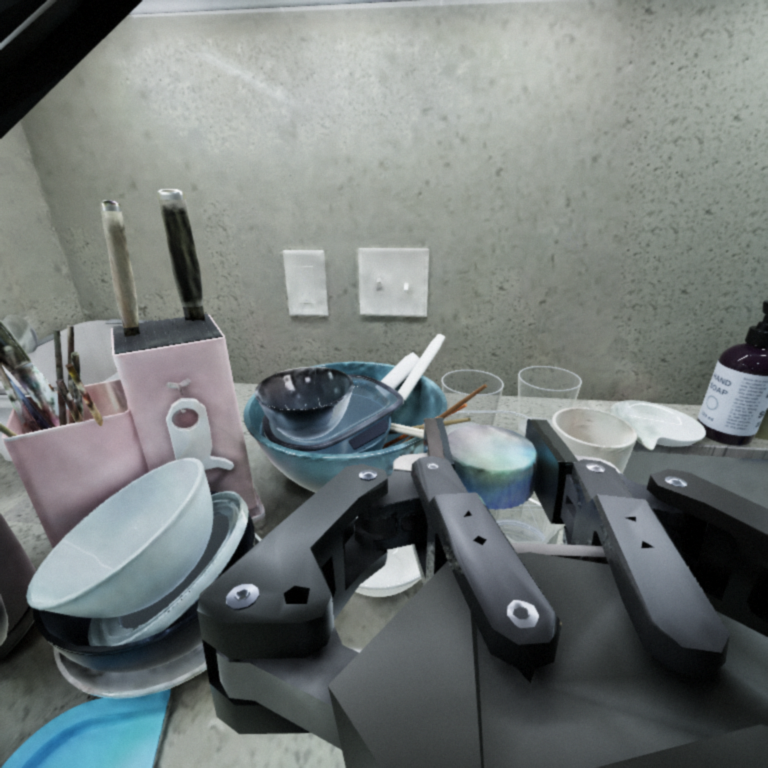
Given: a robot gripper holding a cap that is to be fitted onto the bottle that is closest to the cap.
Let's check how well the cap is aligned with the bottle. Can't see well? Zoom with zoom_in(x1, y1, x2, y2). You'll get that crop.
zoom_in(350, 390, 600, 640)
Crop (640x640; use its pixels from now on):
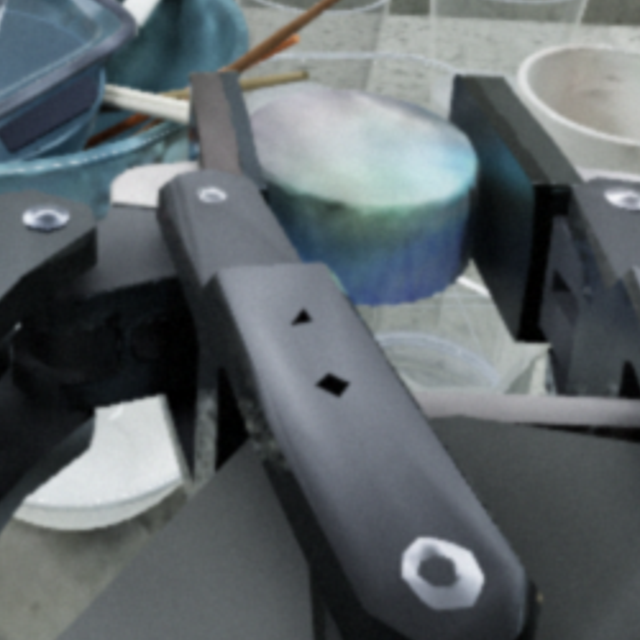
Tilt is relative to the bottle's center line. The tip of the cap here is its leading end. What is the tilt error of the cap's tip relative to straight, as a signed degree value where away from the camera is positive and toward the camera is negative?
-3°
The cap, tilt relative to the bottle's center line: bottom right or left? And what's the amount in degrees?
1° right
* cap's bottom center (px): (349, 232)
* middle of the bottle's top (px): (436, 327)
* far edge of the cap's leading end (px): (362, 172)
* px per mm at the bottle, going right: 7.0
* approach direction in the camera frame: [0.01, 0.90, 0.43]
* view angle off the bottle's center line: 49°
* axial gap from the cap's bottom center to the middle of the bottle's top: 17.1 mm
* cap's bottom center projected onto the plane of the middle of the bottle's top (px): (338, 322)
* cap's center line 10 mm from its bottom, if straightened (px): (356, 175)
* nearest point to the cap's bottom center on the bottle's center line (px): (452, 237)
